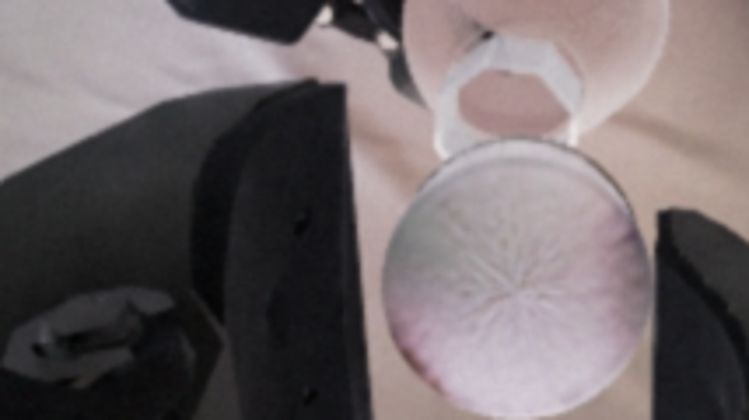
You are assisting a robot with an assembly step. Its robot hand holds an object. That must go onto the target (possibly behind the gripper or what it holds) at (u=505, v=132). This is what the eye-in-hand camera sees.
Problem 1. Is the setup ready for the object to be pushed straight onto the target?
Not yet. Swing the object's tail end 17.4° farther from the camera, pivoting on its leading end. Move the object 6.5 mm left and 2.8 mm closer to the camera. Then guide it straight on.
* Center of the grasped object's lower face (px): (520, 254)
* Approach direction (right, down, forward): [0.08, -0.37, 0.93]
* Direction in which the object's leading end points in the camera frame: [0.01, -0.08, 1.00]
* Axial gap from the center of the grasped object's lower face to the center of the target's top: 33.9 mm
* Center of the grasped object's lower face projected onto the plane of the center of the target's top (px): (537, 154)
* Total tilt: 17.4°
